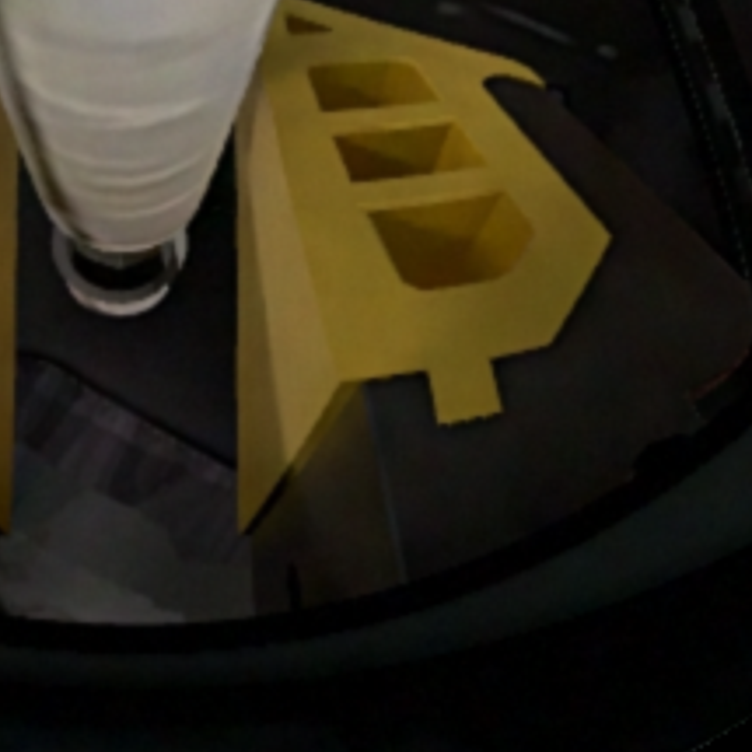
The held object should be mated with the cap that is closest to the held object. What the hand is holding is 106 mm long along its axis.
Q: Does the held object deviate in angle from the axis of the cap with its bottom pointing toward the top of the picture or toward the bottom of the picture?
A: down
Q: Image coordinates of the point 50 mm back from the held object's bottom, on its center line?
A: (122, 97)
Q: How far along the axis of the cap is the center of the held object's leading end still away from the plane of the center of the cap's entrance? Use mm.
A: Hard to tell when looking along the axis: about 0 to 12 mm. A look from the side would help.
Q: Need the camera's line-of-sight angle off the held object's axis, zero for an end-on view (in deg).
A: 17 deg
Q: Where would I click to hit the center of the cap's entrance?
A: (119, 242)
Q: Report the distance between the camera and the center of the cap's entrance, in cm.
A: 15.3 cm
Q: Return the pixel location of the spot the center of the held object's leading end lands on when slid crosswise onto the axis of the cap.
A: (119, 231)
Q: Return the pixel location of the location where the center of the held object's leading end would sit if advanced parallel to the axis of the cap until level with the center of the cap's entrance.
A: (118, 232)
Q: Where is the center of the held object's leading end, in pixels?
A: (119, 221)
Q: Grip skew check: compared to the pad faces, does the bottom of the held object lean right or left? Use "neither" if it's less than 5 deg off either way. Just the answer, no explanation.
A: neither
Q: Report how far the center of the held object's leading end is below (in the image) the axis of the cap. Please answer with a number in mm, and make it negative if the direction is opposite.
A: -1.8
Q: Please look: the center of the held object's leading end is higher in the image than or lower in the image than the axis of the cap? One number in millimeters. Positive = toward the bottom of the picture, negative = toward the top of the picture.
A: -1.8
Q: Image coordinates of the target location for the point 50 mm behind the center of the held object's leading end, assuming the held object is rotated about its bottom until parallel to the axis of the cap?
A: (125, 116)
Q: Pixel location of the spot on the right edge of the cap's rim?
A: (173, 242)
